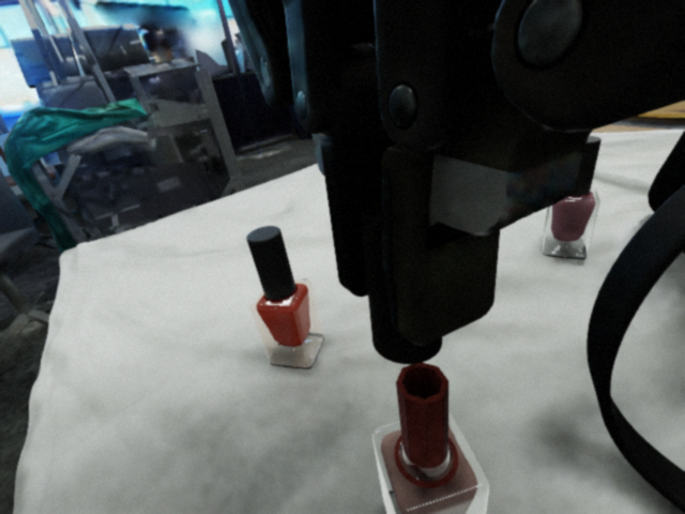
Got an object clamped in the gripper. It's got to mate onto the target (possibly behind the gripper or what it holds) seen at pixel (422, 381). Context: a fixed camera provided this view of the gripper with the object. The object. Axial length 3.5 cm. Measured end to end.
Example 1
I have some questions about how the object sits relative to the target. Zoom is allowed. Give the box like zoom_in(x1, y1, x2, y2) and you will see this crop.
zoom_in(350, 320, 480, 450)
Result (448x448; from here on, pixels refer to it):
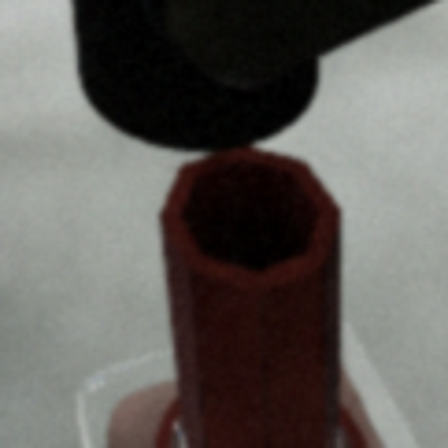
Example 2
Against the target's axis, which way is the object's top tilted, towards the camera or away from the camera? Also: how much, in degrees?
Away, 4°
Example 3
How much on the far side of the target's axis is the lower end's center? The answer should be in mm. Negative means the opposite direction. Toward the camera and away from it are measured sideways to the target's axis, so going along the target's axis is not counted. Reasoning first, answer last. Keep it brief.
Lower end at (196,68), target at (249,212)
Gap along the axis ≈ 9.7 mm
Pushed straight on, it lands at (203,162)
Its miss has a component of 50.4 px away from the camera
Scale that way ≈ 10.97 px/mm
Offset = 50.4 / 10.97 = 4.6 mm
=> +4.6
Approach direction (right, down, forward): [0.15, 0.85, 0.51]
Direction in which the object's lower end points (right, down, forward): [0.11, 0.88, 0.45]
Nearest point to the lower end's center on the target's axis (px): (244,117)
